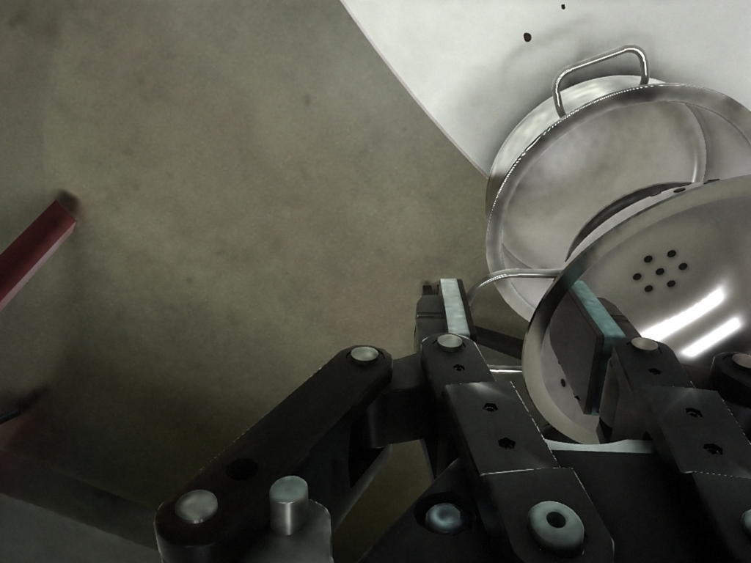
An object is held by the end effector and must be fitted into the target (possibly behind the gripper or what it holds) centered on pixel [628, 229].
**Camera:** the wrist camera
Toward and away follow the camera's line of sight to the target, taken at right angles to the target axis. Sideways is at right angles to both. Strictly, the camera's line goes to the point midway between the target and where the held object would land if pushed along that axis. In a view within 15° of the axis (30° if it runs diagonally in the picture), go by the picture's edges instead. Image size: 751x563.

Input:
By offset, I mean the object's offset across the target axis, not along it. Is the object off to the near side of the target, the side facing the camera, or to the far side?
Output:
far
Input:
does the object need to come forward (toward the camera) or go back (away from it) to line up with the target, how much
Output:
forward, 1.7 mm
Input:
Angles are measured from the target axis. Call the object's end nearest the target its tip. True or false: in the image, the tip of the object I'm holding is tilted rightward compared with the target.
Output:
True
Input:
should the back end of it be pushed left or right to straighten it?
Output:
right
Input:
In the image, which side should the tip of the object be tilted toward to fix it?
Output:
Left
